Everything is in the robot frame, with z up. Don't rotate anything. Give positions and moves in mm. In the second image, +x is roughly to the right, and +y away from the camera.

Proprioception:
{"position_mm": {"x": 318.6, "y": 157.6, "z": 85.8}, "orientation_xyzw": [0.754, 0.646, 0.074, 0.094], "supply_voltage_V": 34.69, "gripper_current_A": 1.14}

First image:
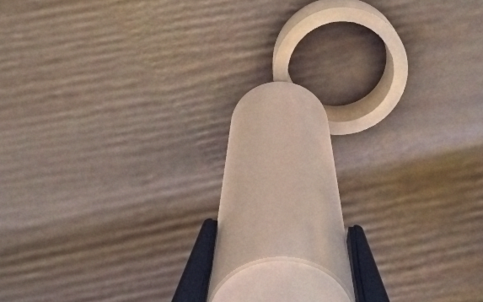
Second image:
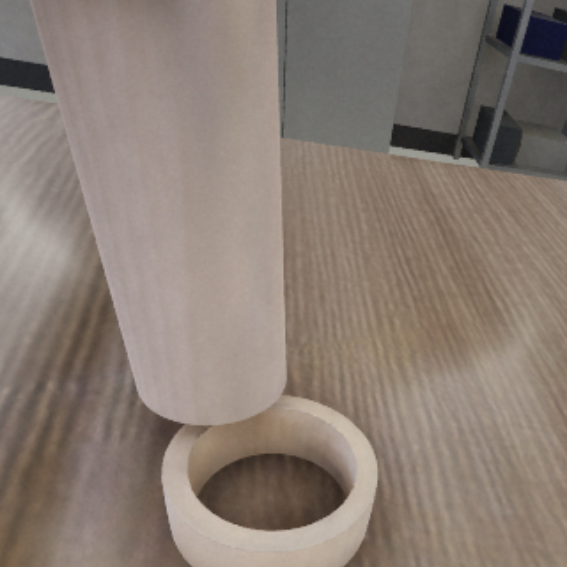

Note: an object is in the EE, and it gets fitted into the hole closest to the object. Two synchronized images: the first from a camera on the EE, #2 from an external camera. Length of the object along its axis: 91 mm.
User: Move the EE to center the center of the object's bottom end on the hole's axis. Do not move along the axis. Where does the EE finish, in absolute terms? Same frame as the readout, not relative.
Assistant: {"x": 333.0, "y": 137.1, "z": 85.8}
